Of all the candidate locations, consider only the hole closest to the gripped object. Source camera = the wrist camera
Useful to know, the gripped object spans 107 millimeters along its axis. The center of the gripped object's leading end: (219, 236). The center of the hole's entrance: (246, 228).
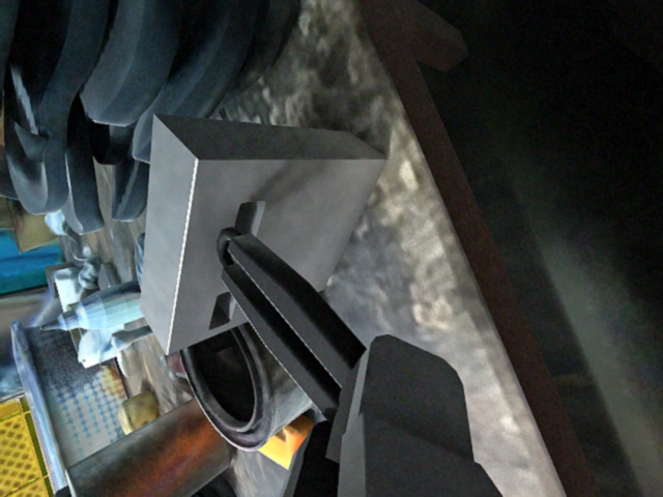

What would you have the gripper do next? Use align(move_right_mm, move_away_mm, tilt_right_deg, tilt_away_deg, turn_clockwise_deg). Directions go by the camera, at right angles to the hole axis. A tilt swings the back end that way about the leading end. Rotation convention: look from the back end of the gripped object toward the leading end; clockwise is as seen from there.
align(8.2, 7.9, 0, 0, 0)
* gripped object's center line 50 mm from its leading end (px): (325, 359)
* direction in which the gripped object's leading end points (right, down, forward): [-0.66, -0.61, 0.44]
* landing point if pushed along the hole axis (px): (216, 232)
